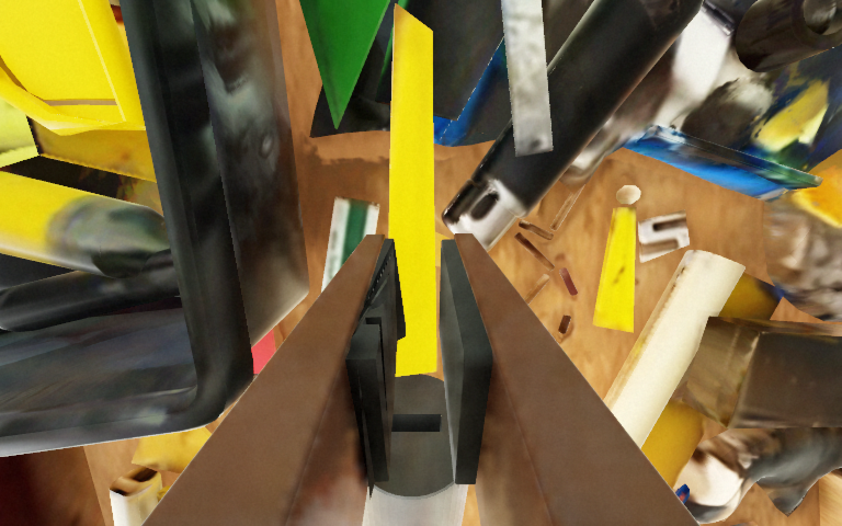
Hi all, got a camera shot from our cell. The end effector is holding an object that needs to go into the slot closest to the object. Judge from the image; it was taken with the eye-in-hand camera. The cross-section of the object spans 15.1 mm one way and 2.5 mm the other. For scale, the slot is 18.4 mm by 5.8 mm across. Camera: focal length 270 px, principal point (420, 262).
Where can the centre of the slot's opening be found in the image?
(412, 422)

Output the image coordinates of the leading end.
(411, 371)

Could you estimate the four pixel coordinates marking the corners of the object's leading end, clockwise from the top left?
(386, 371), (434, 365), (436, 371), (386, 378)

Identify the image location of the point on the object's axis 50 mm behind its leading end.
(412, 208)

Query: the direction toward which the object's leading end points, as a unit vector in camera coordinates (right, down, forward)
[-0.02, 0.90, 0.43]

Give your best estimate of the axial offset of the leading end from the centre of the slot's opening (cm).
1.77 cm

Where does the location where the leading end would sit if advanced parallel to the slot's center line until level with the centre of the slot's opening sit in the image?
(411, 410)

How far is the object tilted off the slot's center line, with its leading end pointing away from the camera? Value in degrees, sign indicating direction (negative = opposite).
-1

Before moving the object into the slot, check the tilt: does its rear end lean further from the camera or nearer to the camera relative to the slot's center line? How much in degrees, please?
Further, 1 deg

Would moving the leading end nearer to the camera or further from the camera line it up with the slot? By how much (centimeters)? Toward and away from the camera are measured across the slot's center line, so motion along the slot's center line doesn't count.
Nearer, 0.43 cm

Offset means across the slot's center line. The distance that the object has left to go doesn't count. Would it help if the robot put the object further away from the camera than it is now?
No

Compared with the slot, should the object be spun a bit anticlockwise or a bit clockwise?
clockwise

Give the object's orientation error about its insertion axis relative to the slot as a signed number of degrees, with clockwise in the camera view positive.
-10°

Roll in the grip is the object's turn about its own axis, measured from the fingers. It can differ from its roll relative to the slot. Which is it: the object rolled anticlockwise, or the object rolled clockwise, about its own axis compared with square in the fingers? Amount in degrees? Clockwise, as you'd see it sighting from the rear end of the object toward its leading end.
Anticlockwise, 10 deg
